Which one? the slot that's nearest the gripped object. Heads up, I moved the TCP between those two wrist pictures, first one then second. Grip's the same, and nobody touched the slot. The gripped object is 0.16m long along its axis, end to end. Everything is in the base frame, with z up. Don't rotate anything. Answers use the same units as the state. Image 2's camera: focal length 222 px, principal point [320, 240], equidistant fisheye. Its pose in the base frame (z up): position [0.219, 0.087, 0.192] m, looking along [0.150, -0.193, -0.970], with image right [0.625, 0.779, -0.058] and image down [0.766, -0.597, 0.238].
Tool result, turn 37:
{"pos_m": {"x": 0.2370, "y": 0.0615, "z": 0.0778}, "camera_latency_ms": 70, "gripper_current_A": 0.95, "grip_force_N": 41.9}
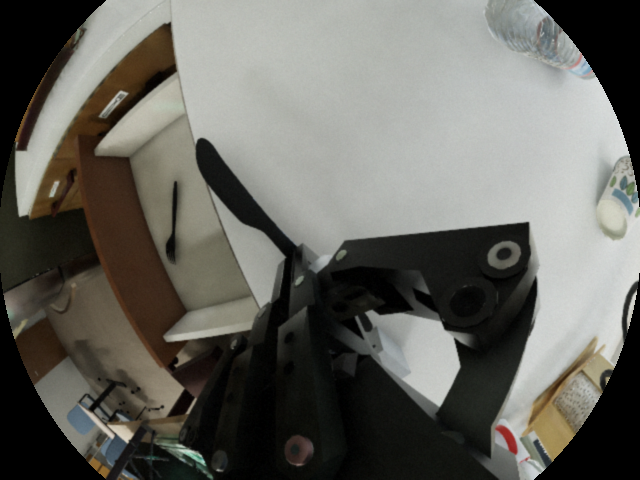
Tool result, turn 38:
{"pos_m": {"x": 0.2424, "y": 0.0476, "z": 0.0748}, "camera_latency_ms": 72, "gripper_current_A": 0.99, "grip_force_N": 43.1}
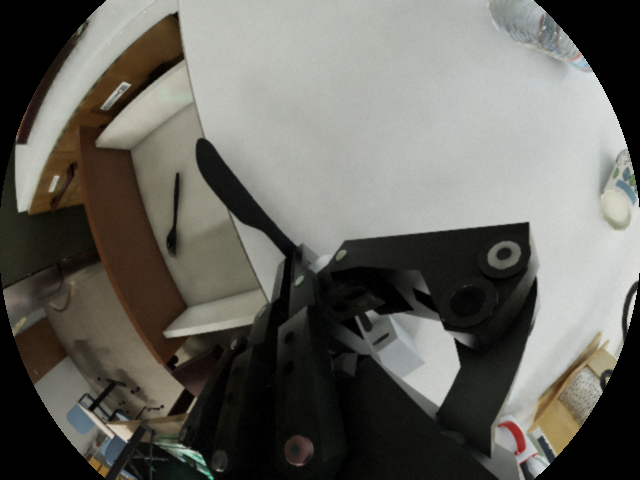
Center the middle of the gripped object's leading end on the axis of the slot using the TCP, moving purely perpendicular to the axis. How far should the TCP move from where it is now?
{"x": 0.0001, "y": -0.0007, "z": -0.0021}
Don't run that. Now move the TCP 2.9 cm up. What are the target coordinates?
{"x": 0.2424, "y": 0.0476, "z": 0.1038}
